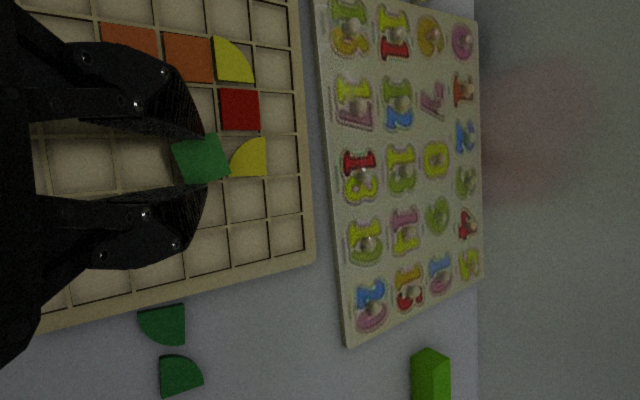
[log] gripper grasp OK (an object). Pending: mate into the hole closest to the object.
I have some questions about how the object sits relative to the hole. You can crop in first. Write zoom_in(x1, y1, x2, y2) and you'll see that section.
zoom_in(120, 110, 240, 230)
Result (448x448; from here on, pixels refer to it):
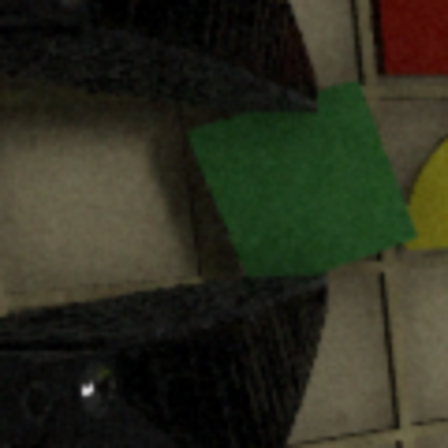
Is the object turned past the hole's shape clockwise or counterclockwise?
counterclockwise
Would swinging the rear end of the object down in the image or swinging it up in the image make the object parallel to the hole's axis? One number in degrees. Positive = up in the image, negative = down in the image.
1
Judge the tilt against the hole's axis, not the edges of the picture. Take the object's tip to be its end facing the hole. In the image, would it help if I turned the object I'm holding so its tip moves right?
No
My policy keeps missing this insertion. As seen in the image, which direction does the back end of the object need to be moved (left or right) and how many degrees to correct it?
Right, 9 degrees
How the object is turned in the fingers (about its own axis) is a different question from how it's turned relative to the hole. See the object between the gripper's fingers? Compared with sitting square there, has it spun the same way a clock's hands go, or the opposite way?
It has spun the opposite way to a clock's hands, by 18°.
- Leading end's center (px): [303, 187]
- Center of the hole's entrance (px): [293, 184]
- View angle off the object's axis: 7°
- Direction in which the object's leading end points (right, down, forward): [-0.44, -0.09, 0.89]
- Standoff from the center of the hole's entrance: 0.013 m
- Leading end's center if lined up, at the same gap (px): [315, 182]
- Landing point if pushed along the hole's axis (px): [281, 189]
